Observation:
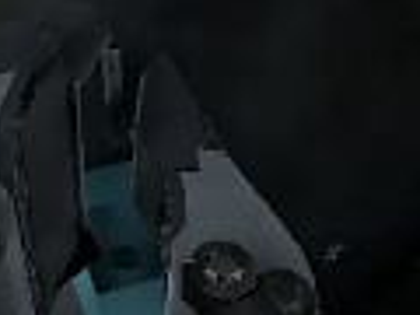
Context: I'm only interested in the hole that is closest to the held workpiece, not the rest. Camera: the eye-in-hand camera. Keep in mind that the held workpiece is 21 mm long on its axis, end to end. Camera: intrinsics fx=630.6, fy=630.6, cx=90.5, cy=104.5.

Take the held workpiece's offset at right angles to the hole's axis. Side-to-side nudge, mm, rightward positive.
-2 mm
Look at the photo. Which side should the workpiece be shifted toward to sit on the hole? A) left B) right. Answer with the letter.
A
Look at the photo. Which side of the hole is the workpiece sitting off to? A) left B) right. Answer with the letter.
B
